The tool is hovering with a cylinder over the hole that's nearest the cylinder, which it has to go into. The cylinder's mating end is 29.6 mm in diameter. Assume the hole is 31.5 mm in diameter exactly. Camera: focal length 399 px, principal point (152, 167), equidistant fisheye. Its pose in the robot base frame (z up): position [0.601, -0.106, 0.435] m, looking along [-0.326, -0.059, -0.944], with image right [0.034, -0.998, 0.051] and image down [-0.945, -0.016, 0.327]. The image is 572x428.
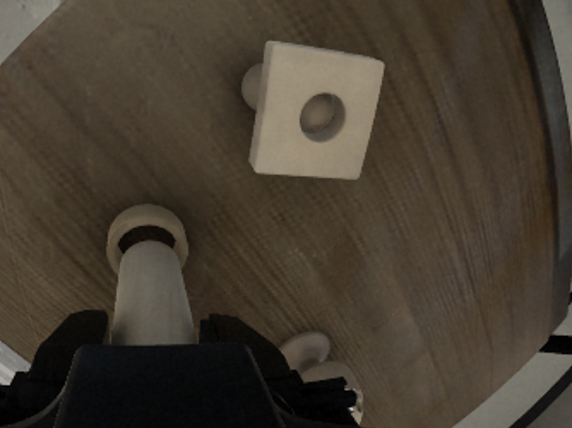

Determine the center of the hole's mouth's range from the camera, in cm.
20.3 cm
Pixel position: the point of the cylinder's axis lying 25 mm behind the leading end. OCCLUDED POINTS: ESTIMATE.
(152, 291)
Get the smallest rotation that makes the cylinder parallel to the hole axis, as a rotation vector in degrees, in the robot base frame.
[1, -9, 0]
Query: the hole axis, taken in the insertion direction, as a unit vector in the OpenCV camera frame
[-0.05, -0.33, 0.94]
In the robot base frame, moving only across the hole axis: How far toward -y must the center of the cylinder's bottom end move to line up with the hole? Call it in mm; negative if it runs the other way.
-1
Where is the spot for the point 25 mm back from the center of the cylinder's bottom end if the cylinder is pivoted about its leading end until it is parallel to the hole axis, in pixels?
(152, 299)
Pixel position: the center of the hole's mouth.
(147, 253)
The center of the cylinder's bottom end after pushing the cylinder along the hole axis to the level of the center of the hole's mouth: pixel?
(149, 259)
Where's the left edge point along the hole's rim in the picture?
(115, 256)
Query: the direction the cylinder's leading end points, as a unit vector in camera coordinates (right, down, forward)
[-0.05, -0.17, 0.98]
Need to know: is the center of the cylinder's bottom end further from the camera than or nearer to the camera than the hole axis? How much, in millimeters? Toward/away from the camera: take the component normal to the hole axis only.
3 mm further
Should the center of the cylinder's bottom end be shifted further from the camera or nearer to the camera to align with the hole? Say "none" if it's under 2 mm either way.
Nearer
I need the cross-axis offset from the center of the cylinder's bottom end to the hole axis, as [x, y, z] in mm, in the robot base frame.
[3.4, 0.8, 0.0]
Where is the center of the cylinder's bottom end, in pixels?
(149, 268)
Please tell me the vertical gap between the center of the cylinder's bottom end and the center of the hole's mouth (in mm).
8
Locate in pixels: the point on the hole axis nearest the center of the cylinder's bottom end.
(148, 262)
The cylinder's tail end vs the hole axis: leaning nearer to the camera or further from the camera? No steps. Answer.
Nearer
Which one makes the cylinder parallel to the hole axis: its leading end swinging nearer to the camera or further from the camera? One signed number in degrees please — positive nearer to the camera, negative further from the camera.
9.5
